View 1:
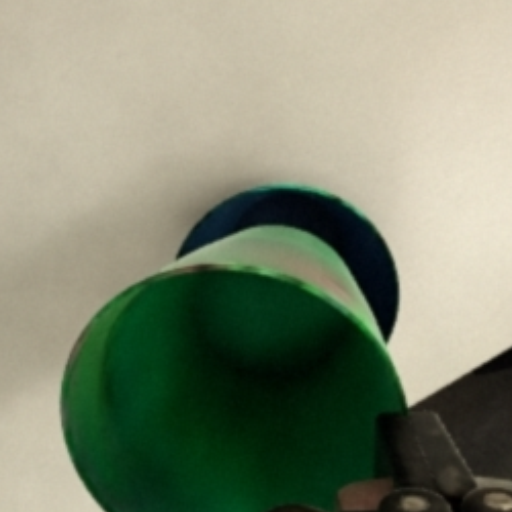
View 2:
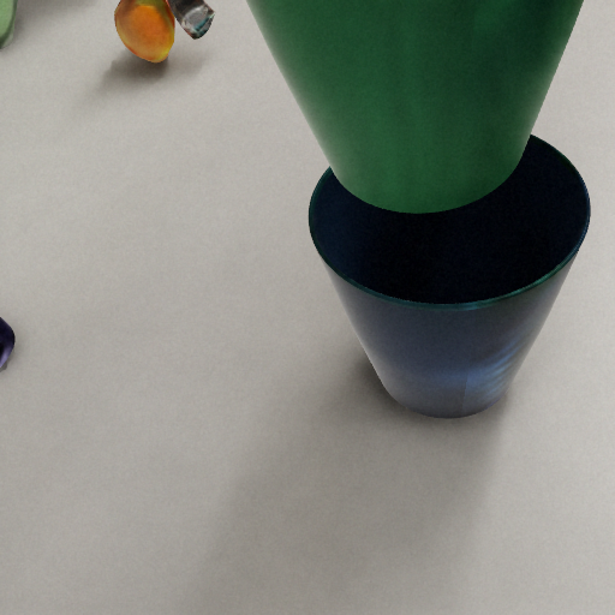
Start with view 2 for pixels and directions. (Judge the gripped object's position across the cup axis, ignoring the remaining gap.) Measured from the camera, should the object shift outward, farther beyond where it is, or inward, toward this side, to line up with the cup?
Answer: Inward
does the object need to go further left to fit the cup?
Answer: no
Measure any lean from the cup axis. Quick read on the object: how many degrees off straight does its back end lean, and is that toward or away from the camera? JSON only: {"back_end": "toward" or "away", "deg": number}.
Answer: {"back_end": "toward", "deg": 6.8}
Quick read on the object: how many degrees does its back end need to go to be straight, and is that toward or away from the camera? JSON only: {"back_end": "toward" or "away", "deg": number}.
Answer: {"back_end": "away", "deg": 6.8}
